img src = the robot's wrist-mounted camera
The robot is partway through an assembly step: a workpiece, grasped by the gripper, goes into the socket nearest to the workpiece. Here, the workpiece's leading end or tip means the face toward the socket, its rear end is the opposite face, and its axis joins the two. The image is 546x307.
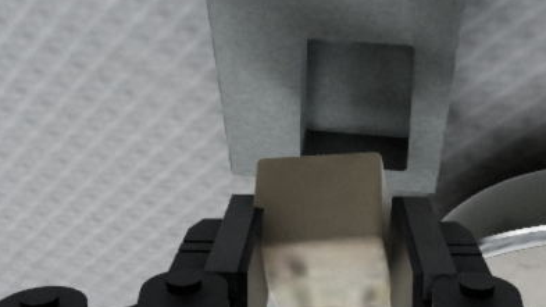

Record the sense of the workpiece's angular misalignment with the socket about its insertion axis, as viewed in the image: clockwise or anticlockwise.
anticlockwise

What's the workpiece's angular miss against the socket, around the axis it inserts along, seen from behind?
6.6 degrees counterclockwise

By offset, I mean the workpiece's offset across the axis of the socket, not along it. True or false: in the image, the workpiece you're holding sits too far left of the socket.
True

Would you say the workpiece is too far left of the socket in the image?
Yes

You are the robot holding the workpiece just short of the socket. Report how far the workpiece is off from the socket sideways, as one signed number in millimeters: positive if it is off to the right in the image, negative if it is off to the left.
-3 mm

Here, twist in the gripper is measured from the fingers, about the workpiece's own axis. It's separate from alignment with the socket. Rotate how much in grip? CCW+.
-7.8°

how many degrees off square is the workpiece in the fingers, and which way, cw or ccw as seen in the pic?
7.8° ccw

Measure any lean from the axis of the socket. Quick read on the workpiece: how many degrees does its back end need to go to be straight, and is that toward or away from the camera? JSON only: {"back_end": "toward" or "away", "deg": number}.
{"back_end": "toward", "deg": 7.5}

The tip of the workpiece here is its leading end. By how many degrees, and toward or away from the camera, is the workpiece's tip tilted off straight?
7.5 degrees, toward the camera.

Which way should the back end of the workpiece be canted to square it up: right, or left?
It should be canted left.
